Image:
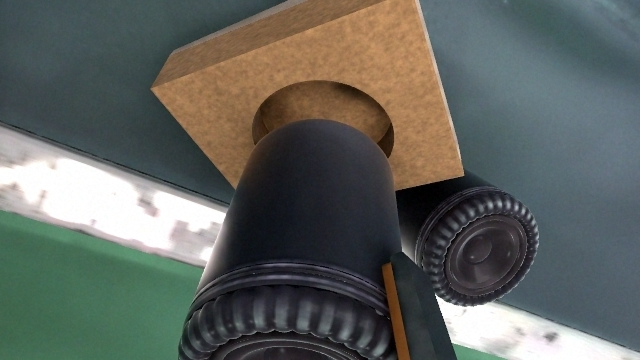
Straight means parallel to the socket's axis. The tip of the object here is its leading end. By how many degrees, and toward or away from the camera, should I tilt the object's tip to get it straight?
11 degrees, toward the camera.
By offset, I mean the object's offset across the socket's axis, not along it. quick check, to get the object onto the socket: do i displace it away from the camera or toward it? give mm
toward the camera, 4.5 mm
